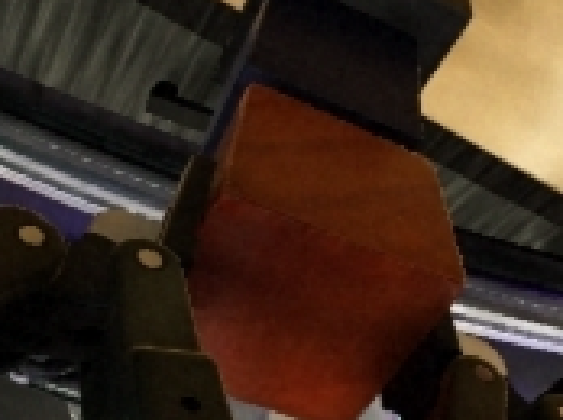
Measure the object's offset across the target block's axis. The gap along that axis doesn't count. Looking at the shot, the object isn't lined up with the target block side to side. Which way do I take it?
Left

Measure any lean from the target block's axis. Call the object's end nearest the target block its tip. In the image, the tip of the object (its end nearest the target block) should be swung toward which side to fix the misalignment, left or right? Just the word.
right

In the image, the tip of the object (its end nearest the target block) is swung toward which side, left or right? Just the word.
left

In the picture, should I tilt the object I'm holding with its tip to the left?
No

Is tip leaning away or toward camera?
away
